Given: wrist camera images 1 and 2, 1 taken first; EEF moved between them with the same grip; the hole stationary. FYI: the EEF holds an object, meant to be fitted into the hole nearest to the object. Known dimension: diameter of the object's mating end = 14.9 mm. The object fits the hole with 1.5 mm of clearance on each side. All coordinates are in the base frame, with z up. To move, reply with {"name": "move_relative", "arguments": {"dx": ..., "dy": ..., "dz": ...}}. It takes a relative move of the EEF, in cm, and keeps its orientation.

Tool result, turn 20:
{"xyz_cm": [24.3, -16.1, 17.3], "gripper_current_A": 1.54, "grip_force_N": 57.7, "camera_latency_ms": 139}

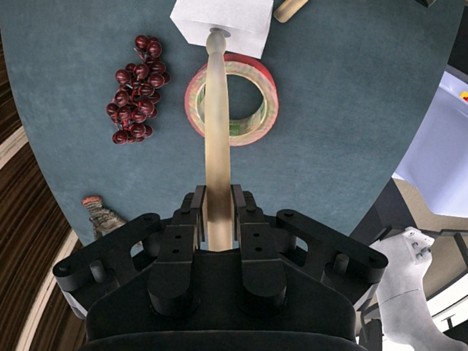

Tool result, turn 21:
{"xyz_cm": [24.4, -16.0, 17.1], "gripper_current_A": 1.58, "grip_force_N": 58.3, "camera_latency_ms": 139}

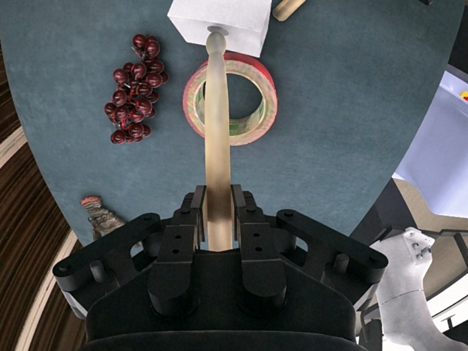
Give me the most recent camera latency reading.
139 ms
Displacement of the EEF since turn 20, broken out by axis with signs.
[0.1, 0.1, -0.2]
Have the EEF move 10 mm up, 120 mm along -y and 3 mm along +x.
{"name": "move_relative", "arguments": {"dx": 0.3, "dy": -12.0, "dz": 1.0}}
